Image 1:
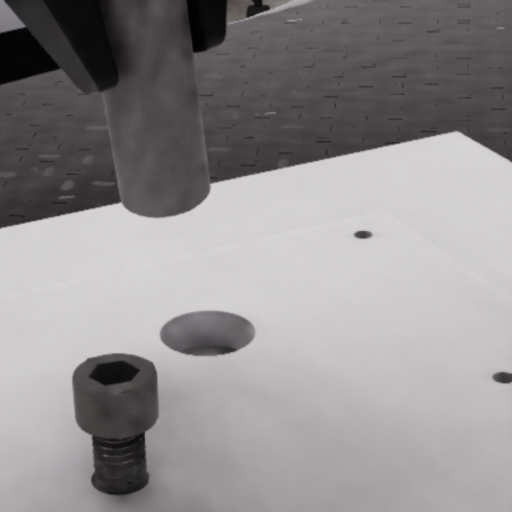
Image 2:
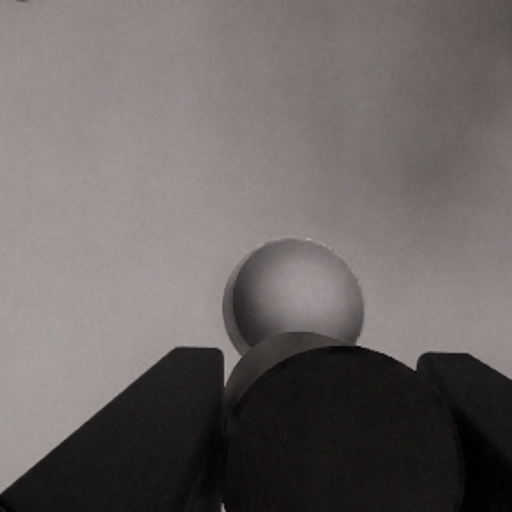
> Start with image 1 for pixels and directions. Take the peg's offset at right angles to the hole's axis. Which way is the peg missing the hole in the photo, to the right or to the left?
It's missing it to the left.
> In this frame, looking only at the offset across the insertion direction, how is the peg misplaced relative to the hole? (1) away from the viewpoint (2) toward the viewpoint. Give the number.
1
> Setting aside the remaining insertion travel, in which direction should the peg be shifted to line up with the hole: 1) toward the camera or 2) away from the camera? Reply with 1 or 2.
1
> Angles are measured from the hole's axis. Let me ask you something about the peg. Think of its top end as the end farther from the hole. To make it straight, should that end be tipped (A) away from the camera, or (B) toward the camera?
A
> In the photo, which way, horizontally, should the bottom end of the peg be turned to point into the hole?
Left
